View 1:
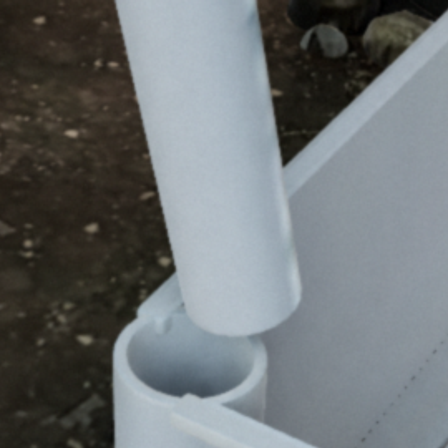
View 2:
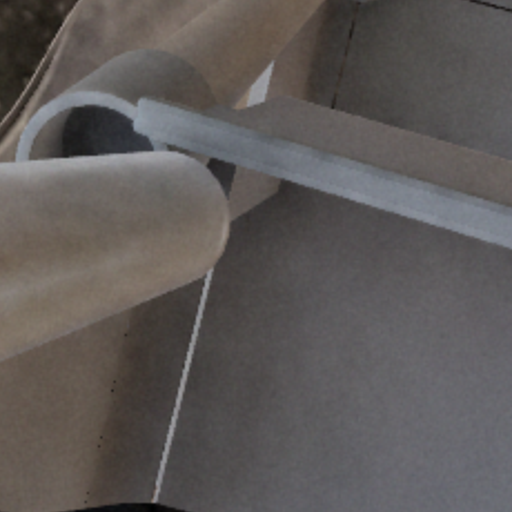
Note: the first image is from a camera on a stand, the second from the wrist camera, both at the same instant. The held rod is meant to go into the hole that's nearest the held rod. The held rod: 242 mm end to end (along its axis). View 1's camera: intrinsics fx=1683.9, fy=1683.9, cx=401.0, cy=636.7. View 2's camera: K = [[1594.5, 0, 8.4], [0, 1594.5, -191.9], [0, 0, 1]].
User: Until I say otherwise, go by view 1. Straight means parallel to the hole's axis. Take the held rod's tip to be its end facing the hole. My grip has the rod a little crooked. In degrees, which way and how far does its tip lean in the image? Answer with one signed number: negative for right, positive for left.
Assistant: -11°
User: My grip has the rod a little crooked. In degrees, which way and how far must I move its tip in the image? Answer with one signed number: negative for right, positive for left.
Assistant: 11°
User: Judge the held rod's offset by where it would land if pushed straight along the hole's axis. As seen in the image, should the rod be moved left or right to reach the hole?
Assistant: Left
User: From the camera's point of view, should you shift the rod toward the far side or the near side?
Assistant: The near side
